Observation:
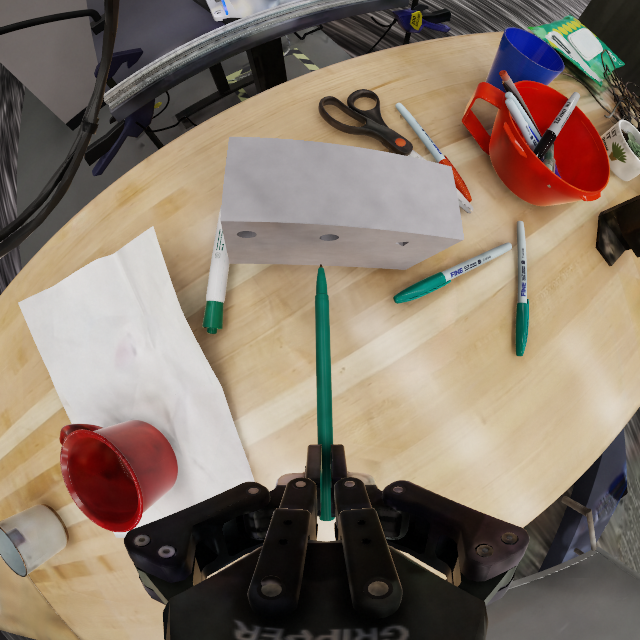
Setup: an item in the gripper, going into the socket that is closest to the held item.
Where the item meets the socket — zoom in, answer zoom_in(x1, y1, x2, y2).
zoom_in(260, 210, 380, 330)
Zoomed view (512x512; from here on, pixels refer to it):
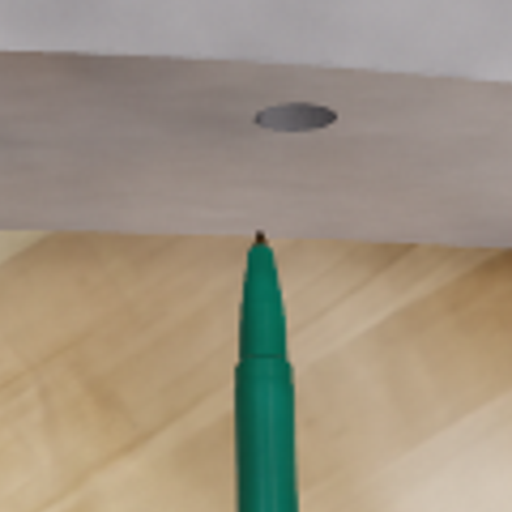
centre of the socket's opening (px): (295,118)
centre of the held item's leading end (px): (260,230)
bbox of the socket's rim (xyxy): [254, 103, 336, 131]
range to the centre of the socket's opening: 20.2 cm
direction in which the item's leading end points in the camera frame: [-0.02, -0.95, 0.32]
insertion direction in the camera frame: [-0.02, -1.00, 0.09]
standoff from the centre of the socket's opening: 17.4 mm
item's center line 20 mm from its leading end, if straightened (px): (263,367)
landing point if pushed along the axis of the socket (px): (257,117)
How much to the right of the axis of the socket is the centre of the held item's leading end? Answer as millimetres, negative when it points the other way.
-5.6
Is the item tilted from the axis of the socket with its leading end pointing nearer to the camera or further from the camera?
further
